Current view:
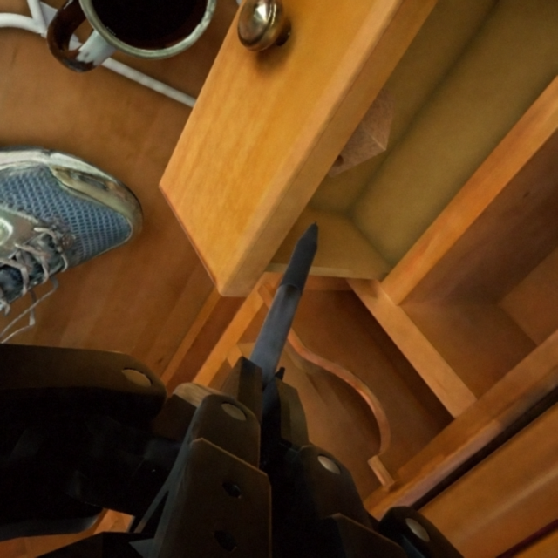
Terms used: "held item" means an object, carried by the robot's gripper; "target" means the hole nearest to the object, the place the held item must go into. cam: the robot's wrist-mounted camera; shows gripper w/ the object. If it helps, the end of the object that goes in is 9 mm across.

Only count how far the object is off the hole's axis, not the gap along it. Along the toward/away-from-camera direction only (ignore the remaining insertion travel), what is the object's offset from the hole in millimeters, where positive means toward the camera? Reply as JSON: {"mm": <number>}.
{"mm": -3.6}
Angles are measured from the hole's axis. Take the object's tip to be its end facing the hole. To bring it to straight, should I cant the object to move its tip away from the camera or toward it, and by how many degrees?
Tip toward the camera, 22°
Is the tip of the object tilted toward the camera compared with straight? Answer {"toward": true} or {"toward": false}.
{"toward": false}
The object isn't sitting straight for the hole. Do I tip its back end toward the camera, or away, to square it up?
Away
